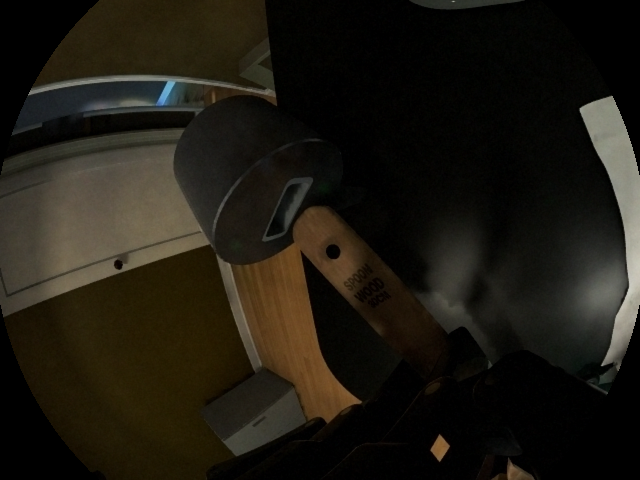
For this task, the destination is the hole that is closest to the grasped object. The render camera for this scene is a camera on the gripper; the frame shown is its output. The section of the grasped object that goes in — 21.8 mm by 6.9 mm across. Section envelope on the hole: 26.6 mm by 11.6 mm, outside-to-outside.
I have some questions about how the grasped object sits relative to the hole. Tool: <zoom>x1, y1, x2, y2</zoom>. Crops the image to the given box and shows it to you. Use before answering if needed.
<zoom>180, 120, 430, 370</zoom>
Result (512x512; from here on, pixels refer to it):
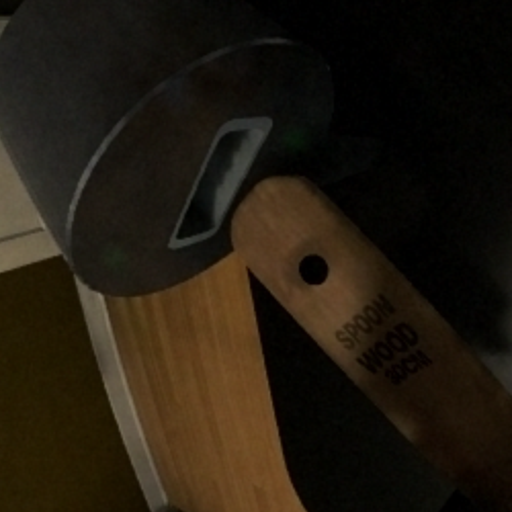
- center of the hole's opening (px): (217, 186)
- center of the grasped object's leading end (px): (251, 195)
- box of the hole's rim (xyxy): [172, 127, 267, 242]
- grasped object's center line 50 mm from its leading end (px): (417, 373)
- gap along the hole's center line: 0.7 mm
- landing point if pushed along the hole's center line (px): (249, 192)
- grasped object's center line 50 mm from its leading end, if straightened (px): (422, 373)
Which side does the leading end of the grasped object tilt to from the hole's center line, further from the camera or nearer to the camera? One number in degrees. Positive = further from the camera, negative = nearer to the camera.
-6
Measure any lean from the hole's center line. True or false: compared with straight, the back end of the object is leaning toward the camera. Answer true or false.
false
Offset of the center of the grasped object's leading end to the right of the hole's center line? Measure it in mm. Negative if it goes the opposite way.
3.7
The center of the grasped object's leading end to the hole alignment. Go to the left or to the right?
left
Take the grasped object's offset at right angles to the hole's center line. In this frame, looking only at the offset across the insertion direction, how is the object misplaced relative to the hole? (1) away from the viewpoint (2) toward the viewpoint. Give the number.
1
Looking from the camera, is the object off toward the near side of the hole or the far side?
Far side
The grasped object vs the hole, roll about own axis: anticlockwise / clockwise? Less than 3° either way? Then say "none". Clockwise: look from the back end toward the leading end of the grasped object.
clockwise
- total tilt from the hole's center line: 6°
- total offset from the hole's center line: 12.0 mm
